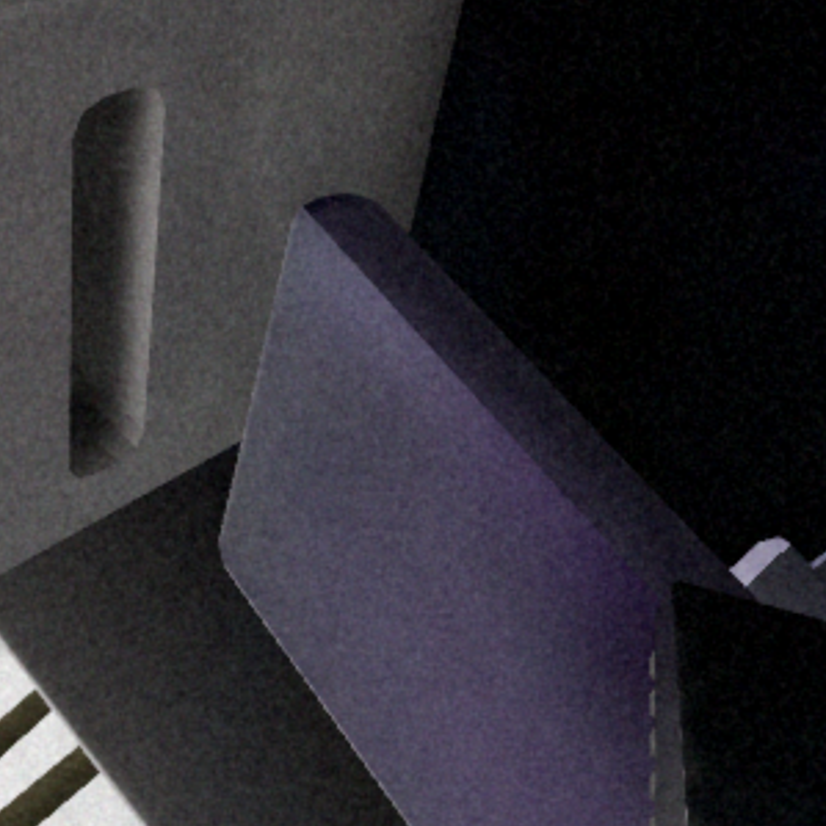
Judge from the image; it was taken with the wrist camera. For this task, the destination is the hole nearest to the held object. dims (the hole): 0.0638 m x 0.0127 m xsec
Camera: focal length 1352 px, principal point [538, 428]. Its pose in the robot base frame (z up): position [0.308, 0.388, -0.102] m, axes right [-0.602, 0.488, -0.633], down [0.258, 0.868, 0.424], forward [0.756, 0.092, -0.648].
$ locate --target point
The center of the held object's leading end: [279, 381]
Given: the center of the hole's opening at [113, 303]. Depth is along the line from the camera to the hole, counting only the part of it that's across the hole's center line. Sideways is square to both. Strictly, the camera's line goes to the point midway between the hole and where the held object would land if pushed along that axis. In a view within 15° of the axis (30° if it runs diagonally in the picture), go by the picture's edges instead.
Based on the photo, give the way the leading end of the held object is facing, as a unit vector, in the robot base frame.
[0.54, -0.82, -0.19]
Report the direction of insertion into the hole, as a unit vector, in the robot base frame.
[0.54, -0.84, 0.00]
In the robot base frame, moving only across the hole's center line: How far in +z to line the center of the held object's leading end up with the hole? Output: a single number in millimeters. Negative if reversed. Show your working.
Move down in the image ≈ 6.6 mm, along [0.50, 0.32, 0.81]
Move away from the camera ≈ -9.4 mm, along [0.68, 0.43, -0.59]
z: 6.6 × 0.81 + -9.4 × -0.59 = 10.9 mm
=> 10.9
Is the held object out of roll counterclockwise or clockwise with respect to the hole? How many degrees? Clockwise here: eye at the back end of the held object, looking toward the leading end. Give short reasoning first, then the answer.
Across its leading end, its midline runs from [246, 390] to [311, 373]
Matched to the hole, that would run from [245, 392] to [311, 371]
So it's rolled about 5° clockwise
=> clockwise, 5°
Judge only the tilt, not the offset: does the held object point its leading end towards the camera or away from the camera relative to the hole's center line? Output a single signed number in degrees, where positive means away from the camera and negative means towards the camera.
7
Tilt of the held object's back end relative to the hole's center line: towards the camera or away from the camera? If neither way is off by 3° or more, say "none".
towards
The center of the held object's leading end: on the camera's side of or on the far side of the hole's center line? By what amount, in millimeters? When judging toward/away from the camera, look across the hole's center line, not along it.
far side, 9.4 mm
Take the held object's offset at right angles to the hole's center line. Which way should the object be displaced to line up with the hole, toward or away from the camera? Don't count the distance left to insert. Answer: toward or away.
toward
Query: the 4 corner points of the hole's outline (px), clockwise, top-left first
[72, 106], [167, 77], [142, 449], [69, 488]
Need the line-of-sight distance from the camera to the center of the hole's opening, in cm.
18.3 cm
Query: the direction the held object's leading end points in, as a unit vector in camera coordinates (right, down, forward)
[-0.60, -0.65, 0.46]
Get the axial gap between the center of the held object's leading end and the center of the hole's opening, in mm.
20.2 mm
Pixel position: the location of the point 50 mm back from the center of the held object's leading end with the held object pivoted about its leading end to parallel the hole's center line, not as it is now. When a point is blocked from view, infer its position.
[562, 627]
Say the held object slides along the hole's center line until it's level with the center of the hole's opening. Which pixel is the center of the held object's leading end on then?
[179, 295]
